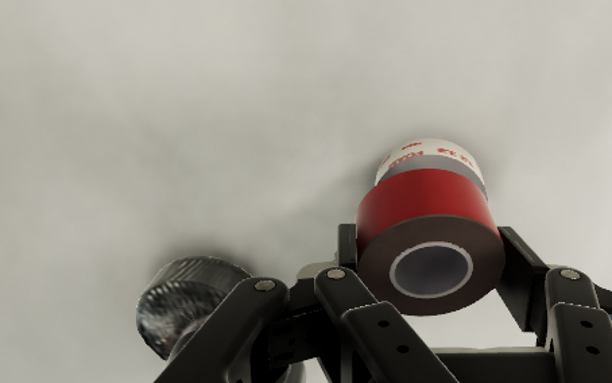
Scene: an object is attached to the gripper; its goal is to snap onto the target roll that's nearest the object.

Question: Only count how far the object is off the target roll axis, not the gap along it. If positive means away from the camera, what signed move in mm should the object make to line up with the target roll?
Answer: -3.5 mm
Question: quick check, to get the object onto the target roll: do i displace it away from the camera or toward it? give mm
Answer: toward the camera, 3.5 mm
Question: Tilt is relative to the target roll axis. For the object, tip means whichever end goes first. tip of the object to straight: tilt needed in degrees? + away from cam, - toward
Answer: +10°
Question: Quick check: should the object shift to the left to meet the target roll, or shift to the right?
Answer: It should shift to the right.
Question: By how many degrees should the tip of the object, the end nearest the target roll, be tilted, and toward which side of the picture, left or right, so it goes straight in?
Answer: 7° to the right
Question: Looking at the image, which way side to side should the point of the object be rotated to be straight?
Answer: Right
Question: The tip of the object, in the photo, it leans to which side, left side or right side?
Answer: left
